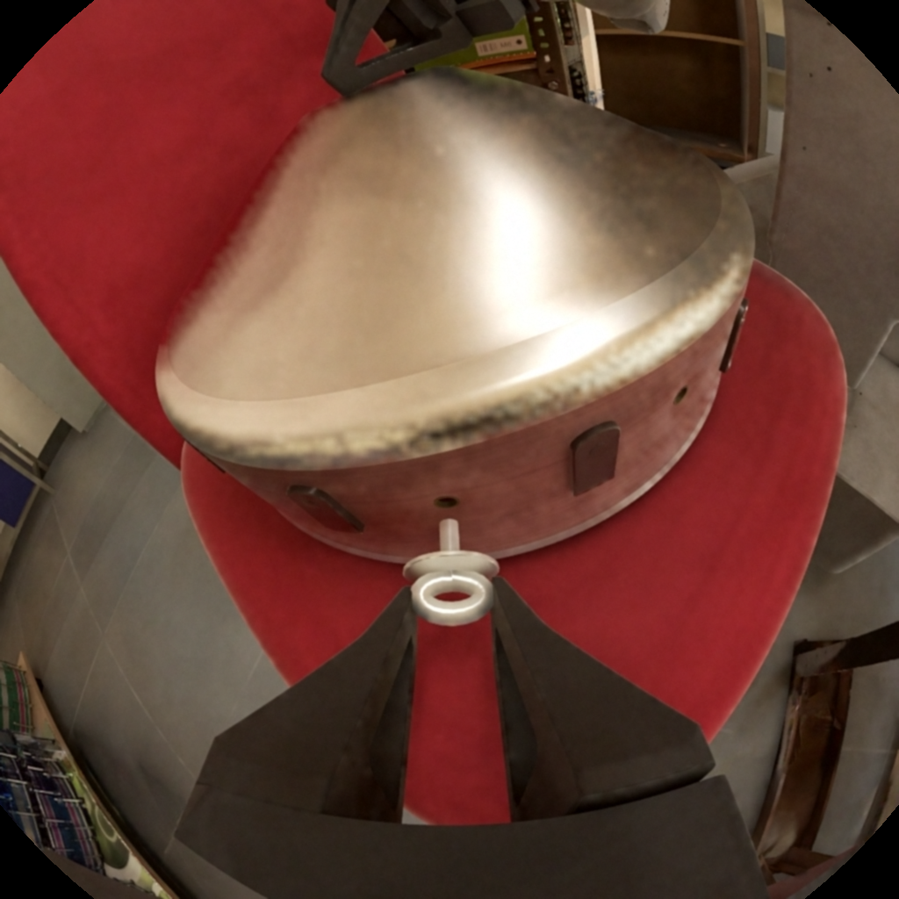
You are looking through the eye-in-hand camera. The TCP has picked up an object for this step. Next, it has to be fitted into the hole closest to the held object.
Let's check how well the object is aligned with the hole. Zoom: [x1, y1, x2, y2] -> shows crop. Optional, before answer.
[360, 490, 540, 670]
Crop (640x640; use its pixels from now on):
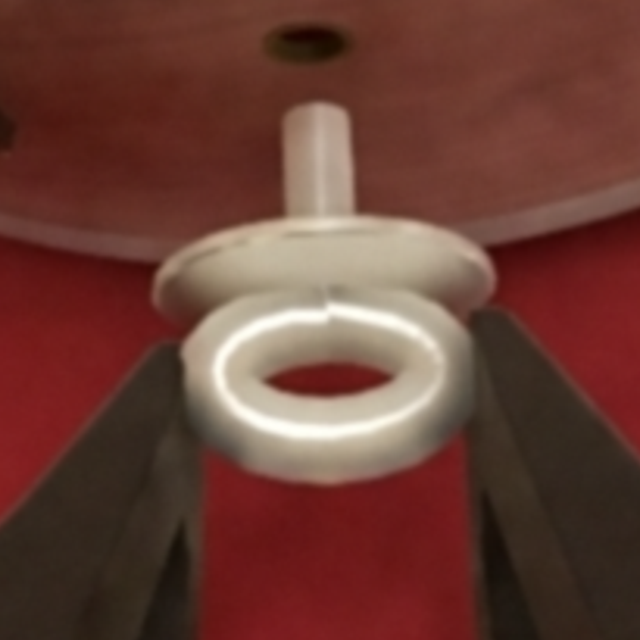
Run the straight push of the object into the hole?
Not yet. Swing the object's rear end 6° away from the viewer, pivoting on its leading end. Move the object 2.9 mm toward the viewer. Then guide it straight in.
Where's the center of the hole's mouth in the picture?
(308, 46)
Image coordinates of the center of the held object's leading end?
(315, 119)
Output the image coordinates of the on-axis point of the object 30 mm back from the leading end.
(332, 460)
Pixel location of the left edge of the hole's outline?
(271, 48)
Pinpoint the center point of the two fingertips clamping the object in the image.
(331, 382)
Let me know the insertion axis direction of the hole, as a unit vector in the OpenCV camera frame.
[-0.06, -0.83, 0.55]
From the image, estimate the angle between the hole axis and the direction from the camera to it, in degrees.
64°
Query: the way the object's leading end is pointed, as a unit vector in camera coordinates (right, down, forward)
[-0.04, -0.77, 0.63]
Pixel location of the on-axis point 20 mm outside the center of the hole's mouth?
(322, 270)
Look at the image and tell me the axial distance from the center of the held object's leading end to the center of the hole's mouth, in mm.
5.6 mm
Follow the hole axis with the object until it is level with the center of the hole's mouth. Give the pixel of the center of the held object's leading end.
(312, 60)
